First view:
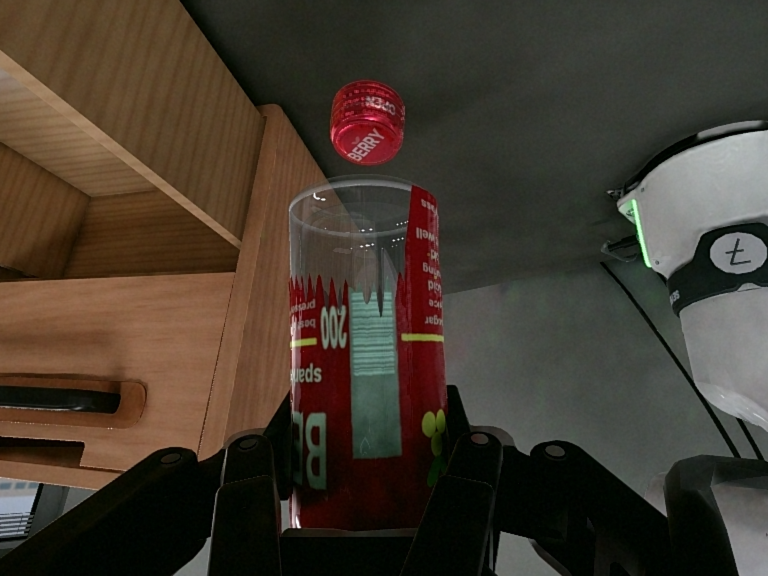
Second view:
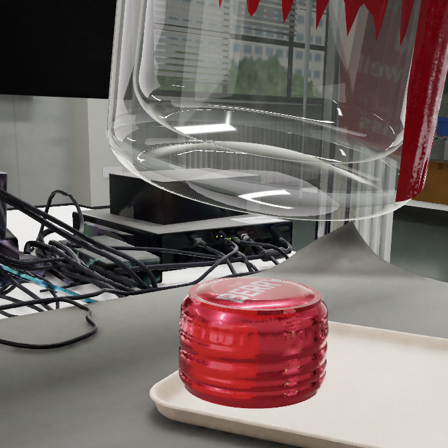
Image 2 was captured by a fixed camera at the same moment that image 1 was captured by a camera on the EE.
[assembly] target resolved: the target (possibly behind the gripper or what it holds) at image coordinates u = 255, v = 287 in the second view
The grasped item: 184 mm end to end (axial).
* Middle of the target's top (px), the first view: x=365, y=146
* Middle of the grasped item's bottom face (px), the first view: x=363, y=201
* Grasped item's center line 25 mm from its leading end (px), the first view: x=365, y=267
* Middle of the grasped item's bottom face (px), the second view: x=263, y=177
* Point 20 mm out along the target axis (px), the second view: x=258, y=180
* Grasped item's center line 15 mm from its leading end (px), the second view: x=276, y=88
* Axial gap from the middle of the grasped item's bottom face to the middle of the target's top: 21.0 mm
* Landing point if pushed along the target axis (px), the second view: x=260, y=294
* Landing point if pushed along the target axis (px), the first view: x=367, y=155
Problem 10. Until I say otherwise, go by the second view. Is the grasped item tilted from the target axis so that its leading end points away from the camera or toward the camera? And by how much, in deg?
8.8° away
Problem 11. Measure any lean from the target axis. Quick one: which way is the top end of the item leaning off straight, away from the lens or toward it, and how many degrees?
Toward the lens, 8.8°
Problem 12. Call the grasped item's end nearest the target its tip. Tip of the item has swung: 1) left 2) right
1
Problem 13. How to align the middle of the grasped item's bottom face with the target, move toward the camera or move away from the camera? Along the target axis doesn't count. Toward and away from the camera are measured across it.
Away
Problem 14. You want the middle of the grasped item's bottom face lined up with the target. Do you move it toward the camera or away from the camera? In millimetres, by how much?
4.9 mm away
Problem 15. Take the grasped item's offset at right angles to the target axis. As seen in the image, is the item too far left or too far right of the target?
Too far right
